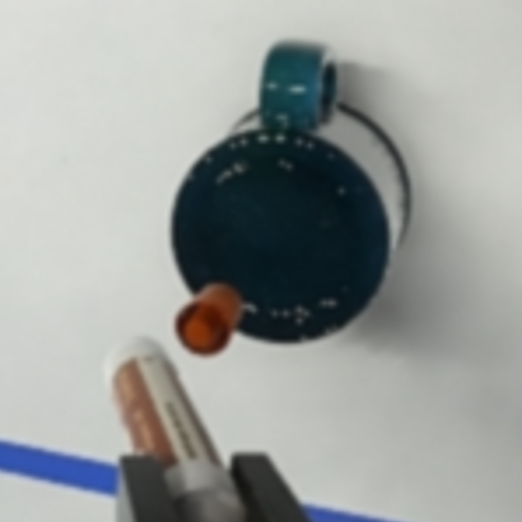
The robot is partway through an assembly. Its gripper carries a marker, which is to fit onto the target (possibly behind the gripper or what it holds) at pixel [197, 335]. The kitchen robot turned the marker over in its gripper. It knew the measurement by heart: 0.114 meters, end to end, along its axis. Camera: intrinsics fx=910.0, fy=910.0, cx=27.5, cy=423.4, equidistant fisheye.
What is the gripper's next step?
Tilt the marker's rear end 26° to the left and 7° toward the bottom of the picture, pivoting on its leading end. Shift the marker 7.7 mm to the right and 2.4 mm toward the bottom of the picture. Then push it straight on.
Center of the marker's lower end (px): (137,367)
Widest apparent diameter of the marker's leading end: 66 px
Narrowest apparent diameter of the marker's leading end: 62 px
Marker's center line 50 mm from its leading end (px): (166,438)
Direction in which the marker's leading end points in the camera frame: [-0.02, -0.37, 0.93]
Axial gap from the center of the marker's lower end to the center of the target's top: 33.9 mm
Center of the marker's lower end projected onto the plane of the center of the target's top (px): (173,323)
